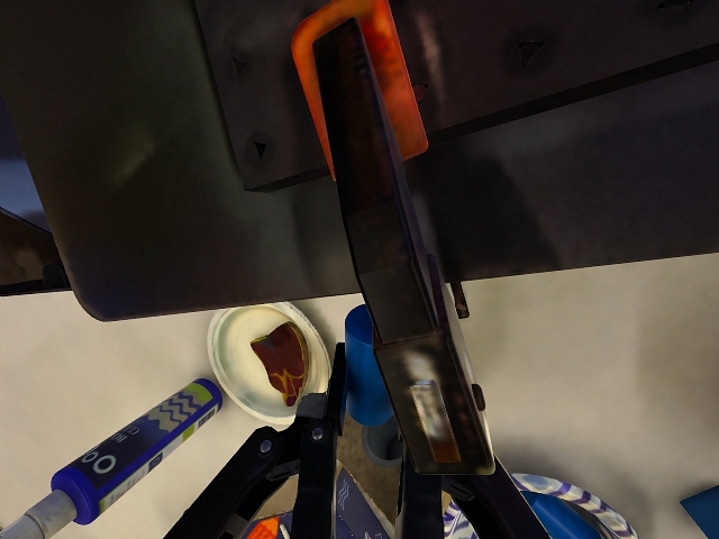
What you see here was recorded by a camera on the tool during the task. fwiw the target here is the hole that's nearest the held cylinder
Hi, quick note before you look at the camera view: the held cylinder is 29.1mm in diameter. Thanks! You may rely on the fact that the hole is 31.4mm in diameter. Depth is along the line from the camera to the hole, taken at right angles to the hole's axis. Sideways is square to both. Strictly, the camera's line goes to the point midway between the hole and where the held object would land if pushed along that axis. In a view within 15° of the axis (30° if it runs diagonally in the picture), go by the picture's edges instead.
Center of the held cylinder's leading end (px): [370, 401]
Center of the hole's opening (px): [390, 431]
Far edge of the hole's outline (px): [376, 413]
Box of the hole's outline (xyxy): [366, 406, 414, 460]
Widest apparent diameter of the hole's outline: 54 px
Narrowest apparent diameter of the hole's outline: 47 px
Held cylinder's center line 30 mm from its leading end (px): [372, 365]
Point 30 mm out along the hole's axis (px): [372, 407]
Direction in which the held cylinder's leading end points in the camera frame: [-0.02, 0.86, 0.52]
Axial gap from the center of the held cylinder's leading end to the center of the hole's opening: 33.2 mm
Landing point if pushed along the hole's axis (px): [389, 428]

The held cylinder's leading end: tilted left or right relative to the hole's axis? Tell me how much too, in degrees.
Left, 22 degrees

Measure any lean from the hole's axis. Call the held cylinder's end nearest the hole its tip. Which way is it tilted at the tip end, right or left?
left
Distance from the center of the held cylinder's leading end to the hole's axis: 2.0 mm
